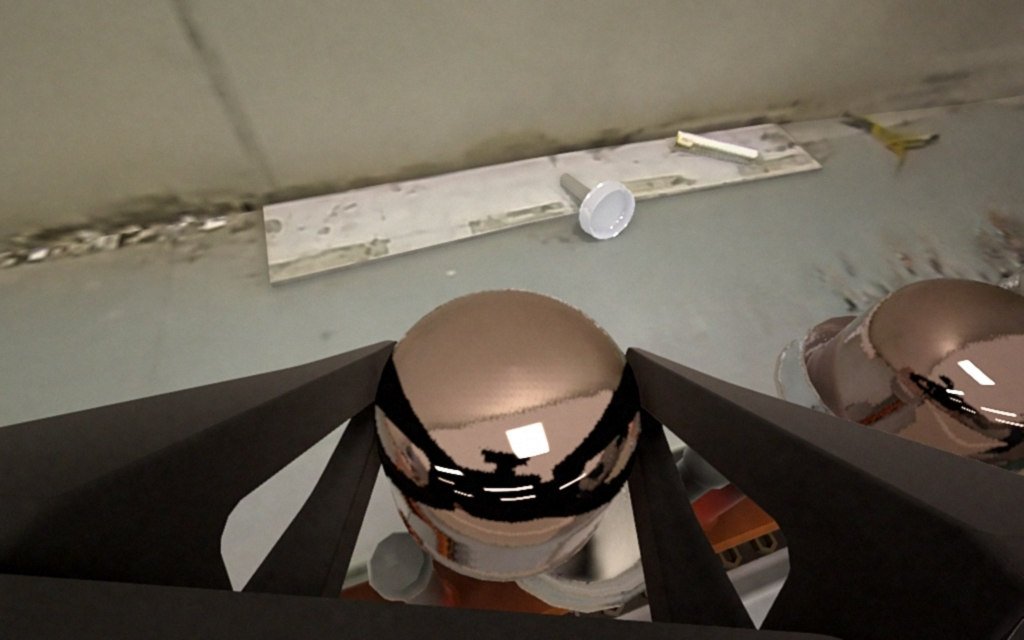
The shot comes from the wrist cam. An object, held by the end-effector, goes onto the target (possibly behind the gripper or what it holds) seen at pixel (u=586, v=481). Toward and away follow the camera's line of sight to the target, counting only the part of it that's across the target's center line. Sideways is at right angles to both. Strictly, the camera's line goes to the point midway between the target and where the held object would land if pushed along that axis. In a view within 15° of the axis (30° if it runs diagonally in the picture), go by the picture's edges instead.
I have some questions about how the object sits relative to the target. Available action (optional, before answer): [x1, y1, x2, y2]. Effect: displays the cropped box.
[170, 80, 730, 640]
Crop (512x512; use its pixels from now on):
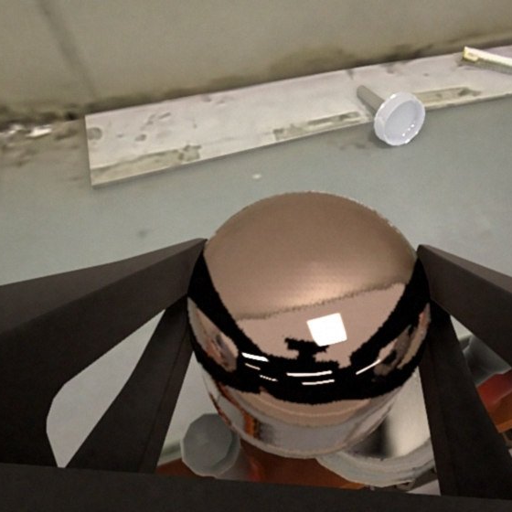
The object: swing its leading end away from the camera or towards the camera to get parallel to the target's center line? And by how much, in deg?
Away, 1°
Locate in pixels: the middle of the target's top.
[380, 367]
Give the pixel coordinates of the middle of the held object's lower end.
[304, 343]
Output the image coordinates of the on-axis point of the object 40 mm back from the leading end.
[313, 269]
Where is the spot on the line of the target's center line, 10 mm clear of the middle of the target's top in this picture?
[387, 355]
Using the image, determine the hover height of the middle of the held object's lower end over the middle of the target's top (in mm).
4.4 mm
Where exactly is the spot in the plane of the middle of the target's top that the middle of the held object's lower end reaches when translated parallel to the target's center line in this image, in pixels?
[303, 348]
